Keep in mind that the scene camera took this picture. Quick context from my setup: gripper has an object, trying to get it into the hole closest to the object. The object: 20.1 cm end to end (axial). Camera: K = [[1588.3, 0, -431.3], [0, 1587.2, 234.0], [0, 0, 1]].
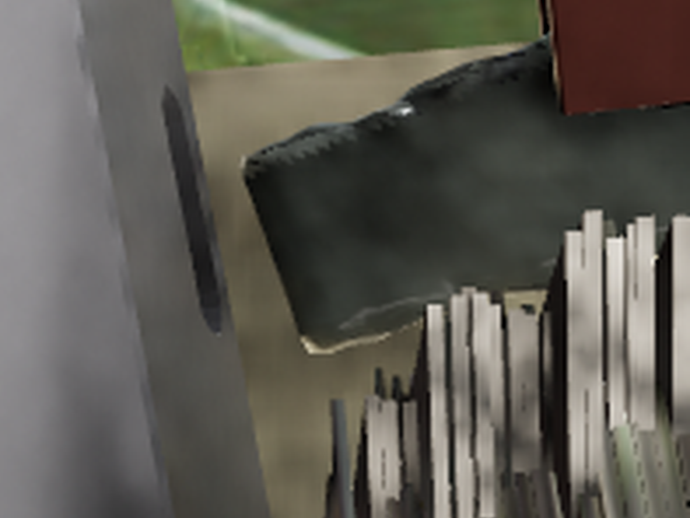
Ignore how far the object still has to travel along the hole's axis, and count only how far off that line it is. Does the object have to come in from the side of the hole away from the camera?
Yes

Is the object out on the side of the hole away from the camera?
Yes

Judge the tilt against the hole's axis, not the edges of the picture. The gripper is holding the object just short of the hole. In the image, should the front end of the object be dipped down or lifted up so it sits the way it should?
up

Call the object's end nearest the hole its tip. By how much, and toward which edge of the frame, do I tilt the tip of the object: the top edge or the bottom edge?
9° toward the top edge

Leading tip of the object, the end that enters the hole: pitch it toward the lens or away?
Away

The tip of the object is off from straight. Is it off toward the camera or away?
toward

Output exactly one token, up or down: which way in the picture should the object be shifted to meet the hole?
up

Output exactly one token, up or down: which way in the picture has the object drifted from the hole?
down

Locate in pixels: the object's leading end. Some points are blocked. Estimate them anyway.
(270,257)

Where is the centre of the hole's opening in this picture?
(192,209)

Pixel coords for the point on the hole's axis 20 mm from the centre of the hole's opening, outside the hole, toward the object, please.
(427,167)

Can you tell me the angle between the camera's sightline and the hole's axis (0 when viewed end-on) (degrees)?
78°

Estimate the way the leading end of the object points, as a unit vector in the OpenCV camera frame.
[-0.82, 0.34, 0.47]

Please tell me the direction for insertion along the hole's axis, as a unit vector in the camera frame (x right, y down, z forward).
[-0.82, 0.17, 0.54]

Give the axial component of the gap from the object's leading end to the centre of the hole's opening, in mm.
3 mm

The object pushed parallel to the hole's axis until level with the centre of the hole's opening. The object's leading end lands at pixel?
(236,262)

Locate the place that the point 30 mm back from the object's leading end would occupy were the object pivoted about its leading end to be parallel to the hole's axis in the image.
(617,202)
